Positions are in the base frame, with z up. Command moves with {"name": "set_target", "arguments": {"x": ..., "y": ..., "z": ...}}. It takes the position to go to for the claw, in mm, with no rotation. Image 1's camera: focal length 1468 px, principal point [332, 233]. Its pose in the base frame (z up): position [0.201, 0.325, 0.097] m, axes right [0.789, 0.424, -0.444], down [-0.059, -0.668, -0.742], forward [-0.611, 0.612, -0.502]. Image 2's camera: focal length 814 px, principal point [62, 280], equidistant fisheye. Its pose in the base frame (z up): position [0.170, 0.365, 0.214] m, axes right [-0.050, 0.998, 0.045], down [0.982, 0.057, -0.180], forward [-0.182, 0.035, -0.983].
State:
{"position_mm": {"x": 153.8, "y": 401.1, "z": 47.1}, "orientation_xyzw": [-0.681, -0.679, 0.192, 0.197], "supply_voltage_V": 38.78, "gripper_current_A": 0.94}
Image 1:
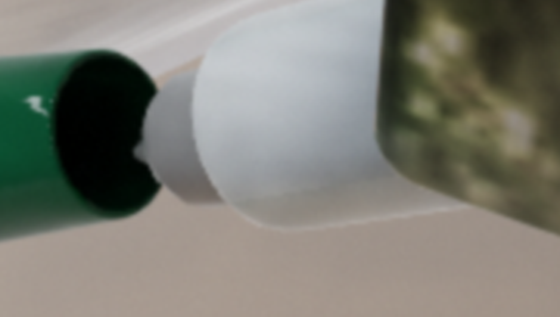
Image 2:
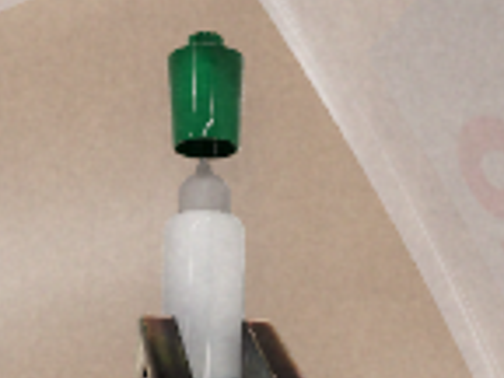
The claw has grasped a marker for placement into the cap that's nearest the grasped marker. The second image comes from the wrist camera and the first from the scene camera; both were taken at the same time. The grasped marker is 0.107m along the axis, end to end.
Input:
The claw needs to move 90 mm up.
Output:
{"name": "set_target", "arguments": {"x": 153.8, "y": 401.1, "z": 137.1}}
